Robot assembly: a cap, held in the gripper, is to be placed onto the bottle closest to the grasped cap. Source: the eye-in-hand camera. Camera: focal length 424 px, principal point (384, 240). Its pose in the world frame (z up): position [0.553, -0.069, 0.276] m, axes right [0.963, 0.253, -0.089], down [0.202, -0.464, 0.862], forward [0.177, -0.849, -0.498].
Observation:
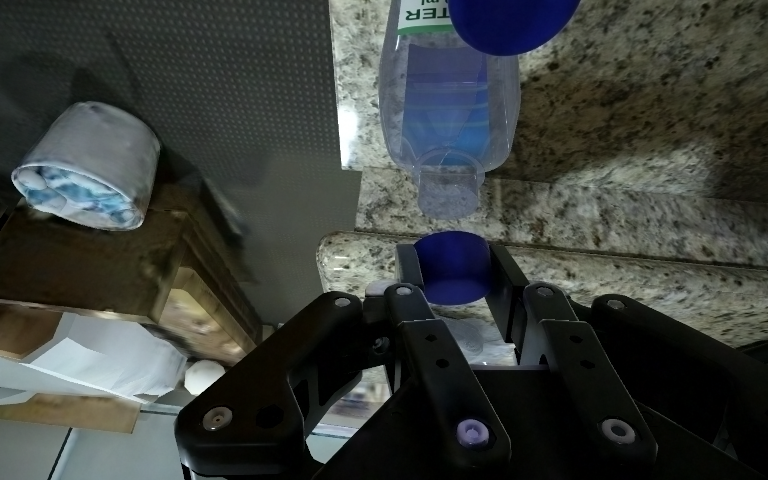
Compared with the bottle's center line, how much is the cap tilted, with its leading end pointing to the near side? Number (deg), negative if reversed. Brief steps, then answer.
If it were straight, the cap would be seen about 61° from end-on
It's seen about 60° from end-on
Its rear end leans 61 - 60 = 1° to the near side, so its leading end points to the far side
Answer: -1
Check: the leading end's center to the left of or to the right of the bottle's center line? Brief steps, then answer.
Leading end at (449, 250), bottle at (447, 203)
Gap along the axis ≈ 21.3 mm
Pushed straight on, it lands at (449, 206)
Its miss has a component of 2.2 px right
Scale that way ≈ 2.4 px/mm
Offset = 2.2 / 2.4 = 0.9 mm
Answer: right
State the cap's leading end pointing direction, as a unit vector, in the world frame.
[-0.08, -0.04, -1.00]
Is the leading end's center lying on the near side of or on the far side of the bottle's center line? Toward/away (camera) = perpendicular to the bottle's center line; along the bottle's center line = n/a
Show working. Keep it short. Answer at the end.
Leading end at (449, 250), bottle at (447, 203)
Gap along the axis ≈ 21.3 mm
Pushed straight on, it lands at (449, 206)
Its miss has a component of 3.3 px to the far side
Scale that way ≈ 1.37 px/mm
Offset = 3.3 / 1.37 = 2.4 mm
Answer: far side
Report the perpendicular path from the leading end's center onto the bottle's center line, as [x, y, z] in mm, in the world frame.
[-1.7, 1.9, 0.0]
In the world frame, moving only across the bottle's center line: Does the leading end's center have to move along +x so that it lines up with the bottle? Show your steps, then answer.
Move right ≈ -0.9 mm, along [0.93, 0.37, 0.00]
Move to the far side ≈ -2.4 mm, along [0.37, -0.93, 0.00]
x: -0.9 × 0.93 + -2.4 × 0.37 = -1.7 mm
Answer: no
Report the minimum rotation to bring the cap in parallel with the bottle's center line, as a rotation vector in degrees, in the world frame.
[3, -5, 0]
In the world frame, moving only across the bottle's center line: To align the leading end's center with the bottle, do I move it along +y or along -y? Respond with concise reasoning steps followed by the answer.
Move right ≈ -0.9 mm, along [0.93, 0.37, 0.00]
Move to the far side ≈ -2.4 mm, along [0.37, -0.93, 0.00]
y: -0.9 × 0.37 + -2.4 × -0.93 = 1.9 mm
Answer: +y
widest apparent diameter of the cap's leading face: 79 px
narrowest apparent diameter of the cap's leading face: 38 px
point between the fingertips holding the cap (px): (447, 266)
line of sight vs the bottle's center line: 55°
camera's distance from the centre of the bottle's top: 18.0 cm
